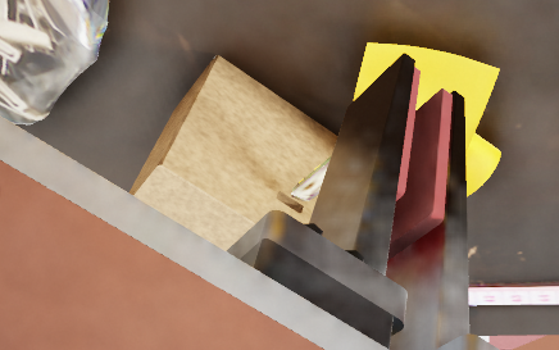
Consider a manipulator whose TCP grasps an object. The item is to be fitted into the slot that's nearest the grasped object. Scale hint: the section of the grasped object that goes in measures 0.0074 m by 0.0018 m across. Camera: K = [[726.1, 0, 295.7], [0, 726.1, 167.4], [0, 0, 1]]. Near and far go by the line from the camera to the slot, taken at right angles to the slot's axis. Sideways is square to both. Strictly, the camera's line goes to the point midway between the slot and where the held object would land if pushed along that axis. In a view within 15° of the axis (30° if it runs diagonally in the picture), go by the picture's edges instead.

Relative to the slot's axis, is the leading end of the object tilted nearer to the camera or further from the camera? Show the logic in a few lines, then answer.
If it were straight, the object would be seen about 48° from end-on
It's seen about 43° from end-on
Its rear end leans 48 - 43 = 5° nearer to the camera, so its leading end points further from the camera
Answer: Further
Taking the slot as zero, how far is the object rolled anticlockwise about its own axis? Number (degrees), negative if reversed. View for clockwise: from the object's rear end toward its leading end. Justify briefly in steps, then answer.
Across its leading end, its midline runs from [288, 194] to [306, 201]
Matched to the slot, that would run from [289, 192] to [306, 203]
So it's rolled about 13° anticlockwise
Answer: 13
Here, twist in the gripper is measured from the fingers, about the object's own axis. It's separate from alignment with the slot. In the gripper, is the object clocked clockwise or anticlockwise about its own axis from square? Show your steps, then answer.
Across its leading end, its midline runs from [288, 194] to [306, 201]
Square in the fingers, that would run from [289, 192] to [306, 203]
So it's rolled about 13° anticlockwise
Answer: Anticlockwise
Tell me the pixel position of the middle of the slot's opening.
[289, 202]
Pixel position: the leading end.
[297, 198]
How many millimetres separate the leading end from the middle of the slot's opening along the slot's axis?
3.2 mm
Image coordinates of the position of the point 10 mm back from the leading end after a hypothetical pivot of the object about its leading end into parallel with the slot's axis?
[317, 180]
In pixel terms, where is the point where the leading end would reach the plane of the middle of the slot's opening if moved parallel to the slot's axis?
[291, 203]
